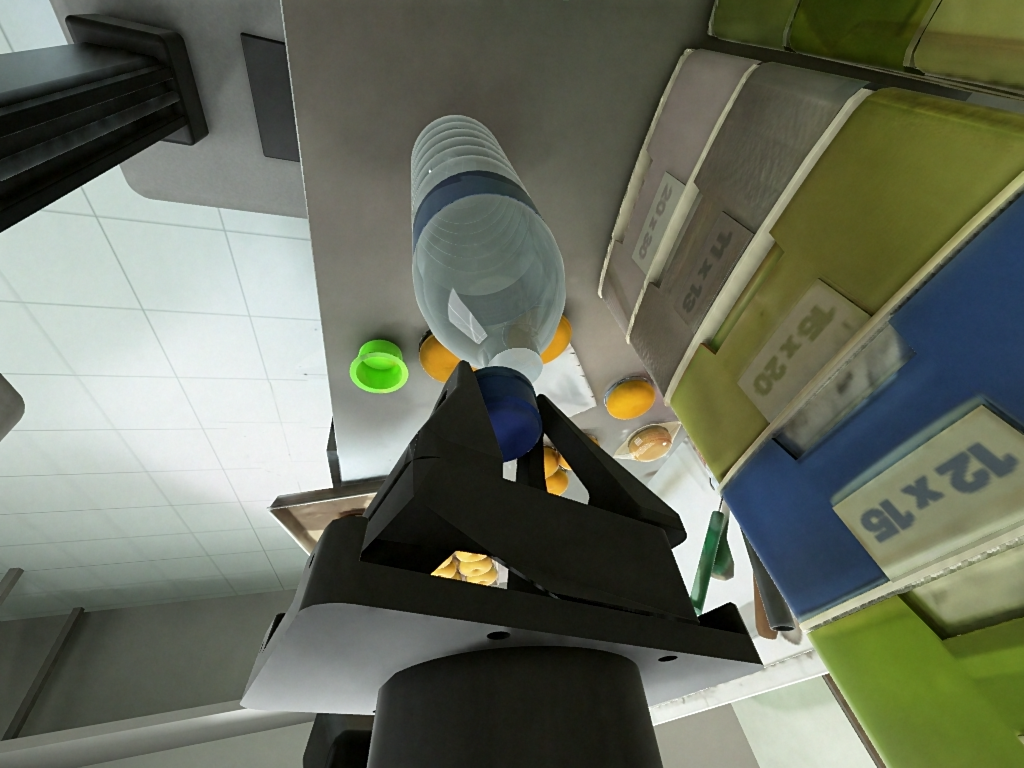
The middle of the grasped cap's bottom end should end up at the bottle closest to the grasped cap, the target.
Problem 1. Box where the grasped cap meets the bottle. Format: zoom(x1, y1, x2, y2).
zoom(400, 330, 570, 500)
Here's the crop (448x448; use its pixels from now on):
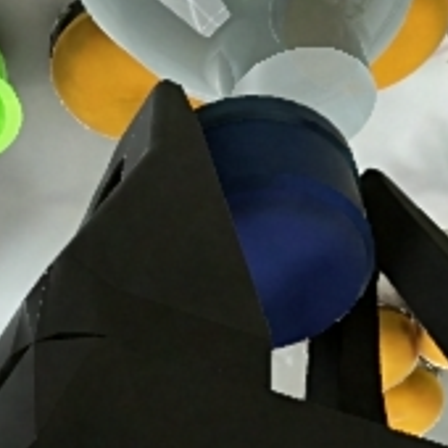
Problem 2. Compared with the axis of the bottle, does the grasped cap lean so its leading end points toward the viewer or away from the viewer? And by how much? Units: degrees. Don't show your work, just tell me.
away, 11°
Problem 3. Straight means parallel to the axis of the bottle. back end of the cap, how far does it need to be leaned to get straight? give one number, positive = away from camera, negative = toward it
+11°
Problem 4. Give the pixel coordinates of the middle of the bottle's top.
[302, 106]
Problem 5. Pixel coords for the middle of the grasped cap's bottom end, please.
[247, 190]
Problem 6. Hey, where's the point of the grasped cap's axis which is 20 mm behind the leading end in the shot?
[261, 275]
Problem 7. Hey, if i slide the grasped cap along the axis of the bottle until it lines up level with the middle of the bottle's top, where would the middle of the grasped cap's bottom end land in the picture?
[232, 119]
